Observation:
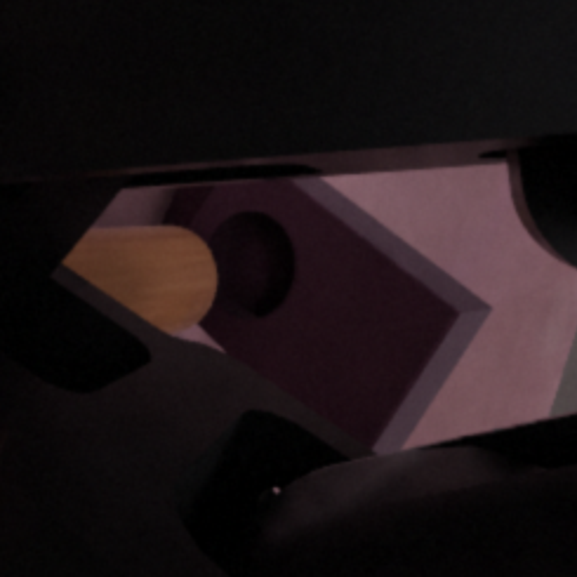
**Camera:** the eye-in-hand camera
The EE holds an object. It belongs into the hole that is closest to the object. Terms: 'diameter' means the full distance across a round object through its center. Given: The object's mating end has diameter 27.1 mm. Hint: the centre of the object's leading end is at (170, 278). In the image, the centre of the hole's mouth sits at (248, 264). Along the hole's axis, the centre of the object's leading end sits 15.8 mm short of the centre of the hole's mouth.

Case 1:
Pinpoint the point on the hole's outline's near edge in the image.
(295, 264)

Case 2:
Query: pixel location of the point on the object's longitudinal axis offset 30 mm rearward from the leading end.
(119, 286)

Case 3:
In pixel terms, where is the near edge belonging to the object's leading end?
(219, 278)

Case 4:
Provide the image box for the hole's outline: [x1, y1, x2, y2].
[204, 211, 295, 319]

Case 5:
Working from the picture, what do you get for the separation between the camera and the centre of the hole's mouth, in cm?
22.2 cm

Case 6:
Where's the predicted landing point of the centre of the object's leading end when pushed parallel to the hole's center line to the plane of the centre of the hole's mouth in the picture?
(203, 278)

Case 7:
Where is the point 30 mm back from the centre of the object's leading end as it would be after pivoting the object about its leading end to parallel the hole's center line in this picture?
(96, 278)

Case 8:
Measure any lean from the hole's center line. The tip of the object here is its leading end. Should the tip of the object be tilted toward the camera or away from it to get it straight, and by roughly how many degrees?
Toward the camera, 12°

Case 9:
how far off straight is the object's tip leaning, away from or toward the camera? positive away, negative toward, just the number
+12°

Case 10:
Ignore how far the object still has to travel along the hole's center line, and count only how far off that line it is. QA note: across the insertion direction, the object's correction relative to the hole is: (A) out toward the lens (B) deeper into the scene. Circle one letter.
A

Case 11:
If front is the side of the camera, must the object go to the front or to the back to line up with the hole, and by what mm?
To the front, 14.3 mm.

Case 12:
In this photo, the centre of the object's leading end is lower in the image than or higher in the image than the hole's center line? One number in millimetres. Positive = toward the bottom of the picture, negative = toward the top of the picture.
+3.9

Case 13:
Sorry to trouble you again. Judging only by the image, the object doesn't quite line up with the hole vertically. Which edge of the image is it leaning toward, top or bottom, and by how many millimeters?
Bottom, 3.9 mm

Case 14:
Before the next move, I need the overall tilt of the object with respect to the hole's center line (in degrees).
12°
